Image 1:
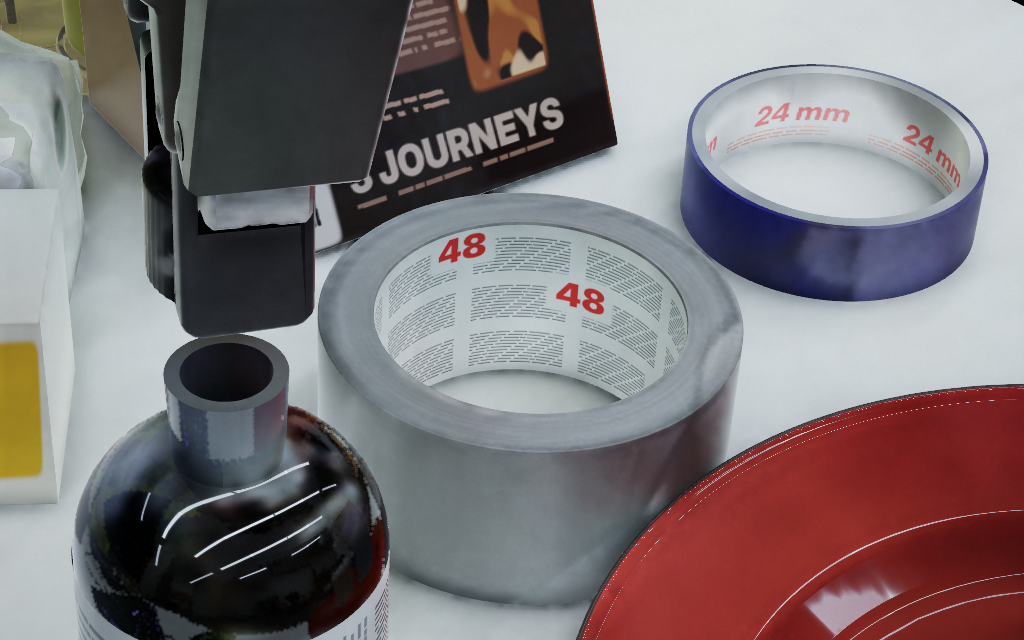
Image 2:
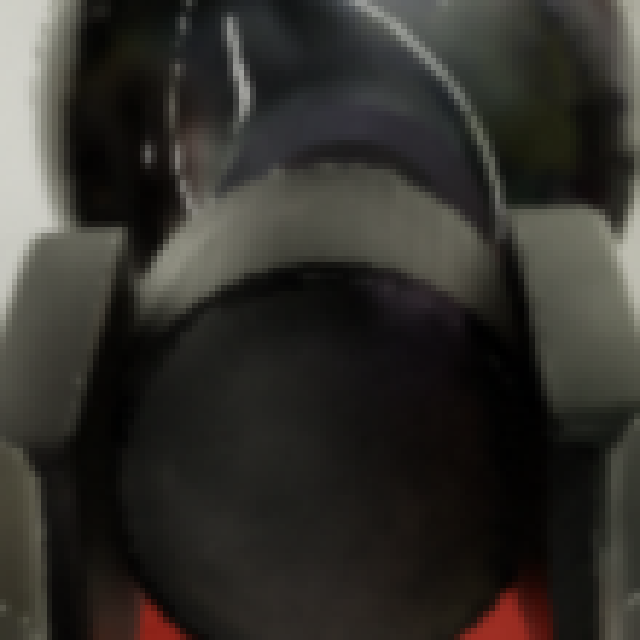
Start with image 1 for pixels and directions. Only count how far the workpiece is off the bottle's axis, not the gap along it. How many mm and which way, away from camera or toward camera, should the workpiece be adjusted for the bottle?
1.9 mm away from the camera.
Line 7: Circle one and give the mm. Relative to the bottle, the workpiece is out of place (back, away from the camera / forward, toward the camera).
Forward, toward the camera, 1.9 mm
